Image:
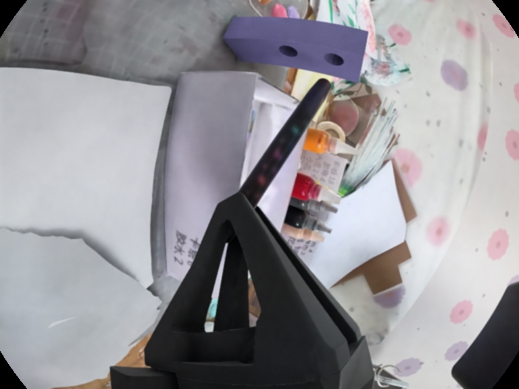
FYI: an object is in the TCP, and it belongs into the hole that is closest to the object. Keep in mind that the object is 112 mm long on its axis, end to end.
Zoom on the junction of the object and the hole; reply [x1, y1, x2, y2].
[260, 30, 400, 170]
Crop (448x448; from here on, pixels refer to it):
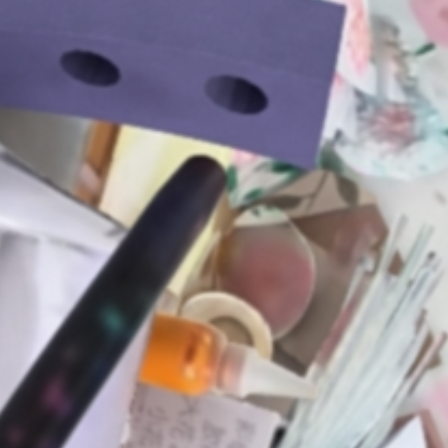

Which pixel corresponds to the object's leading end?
x=210, y=166

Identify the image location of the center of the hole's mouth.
x=235, y=95

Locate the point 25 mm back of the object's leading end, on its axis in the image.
x=152, y=250

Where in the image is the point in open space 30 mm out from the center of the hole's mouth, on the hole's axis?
x=201, y=210

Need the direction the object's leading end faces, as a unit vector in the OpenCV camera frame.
[0.55, -0.83, 0.10]

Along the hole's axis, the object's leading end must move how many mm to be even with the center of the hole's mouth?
21.7 mm

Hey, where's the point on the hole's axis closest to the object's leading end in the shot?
x=212, y=176

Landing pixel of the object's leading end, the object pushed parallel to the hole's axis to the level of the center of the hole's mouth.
x=234, y=84

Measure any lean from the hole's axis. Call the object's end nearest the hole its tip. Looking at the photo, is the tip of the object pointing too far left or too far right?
It's pointing too far right.

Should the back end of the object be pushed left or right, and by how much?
Right, 13°

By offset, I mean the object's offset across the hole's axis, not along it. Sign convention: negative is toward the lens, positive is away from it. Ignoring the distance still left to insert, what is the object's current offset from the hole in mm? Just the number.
-3.9

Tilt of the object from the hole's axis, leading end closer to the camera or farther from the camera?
farther

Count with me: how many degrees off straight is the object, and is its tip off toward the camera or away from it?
15 degrees, away from the camera.
